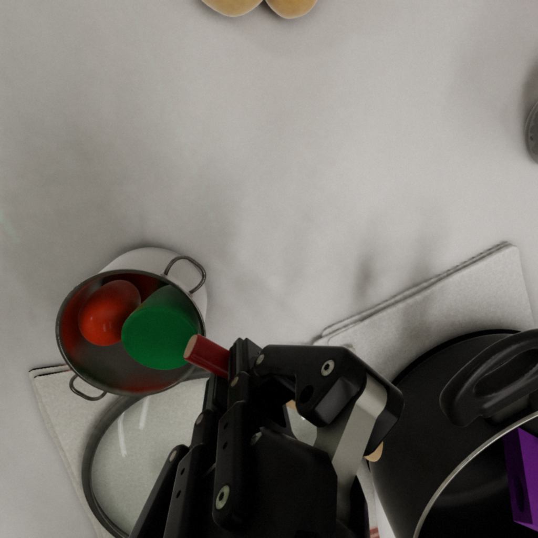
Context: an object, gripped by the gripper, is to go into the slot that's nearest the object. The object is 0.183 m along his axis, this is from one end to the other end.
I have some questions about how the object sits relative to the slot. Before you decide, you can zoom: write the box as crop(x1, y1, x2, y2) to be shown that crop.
crop(318, 318, 538, 538)
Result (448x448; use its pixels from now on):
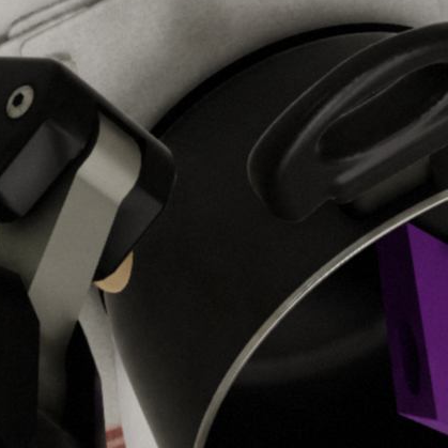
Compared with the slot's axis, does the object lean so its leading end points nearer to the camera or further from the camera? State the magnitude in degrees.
13 degrees further
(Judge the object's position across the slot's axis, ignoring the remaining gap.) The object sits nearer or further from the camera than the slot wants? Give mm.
Nearer, 3 mm.
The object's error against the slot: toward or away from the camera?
Toward
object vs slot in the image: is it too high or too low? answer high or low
low
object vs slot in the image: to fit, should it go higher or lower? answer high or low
high
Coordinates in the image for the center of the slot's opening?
(409,354)
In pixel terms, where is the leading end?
(129,257)
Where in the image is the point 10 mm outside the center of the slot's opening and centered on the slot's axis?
(396,348)
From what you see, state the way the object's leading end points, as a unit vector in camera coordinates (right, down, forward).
[0.71, 0.53, 0.45]
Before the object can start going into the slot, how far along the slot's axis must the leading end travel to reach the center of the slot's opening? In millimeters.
174 mm
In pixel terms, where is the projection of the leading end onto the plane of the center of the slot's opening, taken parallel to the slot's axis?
(412,385)
